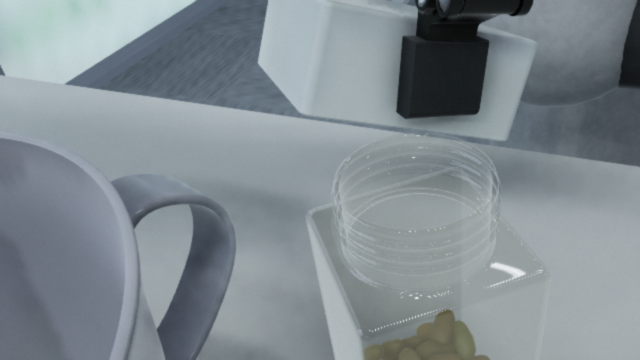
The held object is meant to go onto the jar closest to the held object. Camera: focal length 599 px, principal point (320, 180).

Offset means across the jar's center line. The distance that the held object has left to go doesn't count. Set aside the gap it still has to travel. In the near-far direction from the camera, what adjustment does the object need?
Move it nearer the camera.
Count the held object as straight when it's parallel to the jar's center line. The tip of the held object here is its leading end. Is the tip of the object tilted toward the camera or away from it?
toward
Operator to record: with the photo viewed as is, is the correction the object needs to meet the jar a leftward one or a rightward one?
Rightward
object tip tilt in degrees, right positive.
-18
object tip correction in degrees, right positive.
18
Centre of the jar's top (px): (413, 177)
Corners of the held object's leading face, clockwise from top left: (256, 62), (418, 87), (510, 142), (300, 115)
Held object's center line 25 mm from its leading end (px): (392, 10)
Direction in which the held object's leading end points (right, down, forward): [-0.20, 0.92, 0.34]
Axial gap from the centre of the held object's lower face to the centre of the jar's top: 16.6 mm
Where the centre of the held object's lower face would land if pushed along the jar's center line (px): (376, 146)
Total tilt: 26°
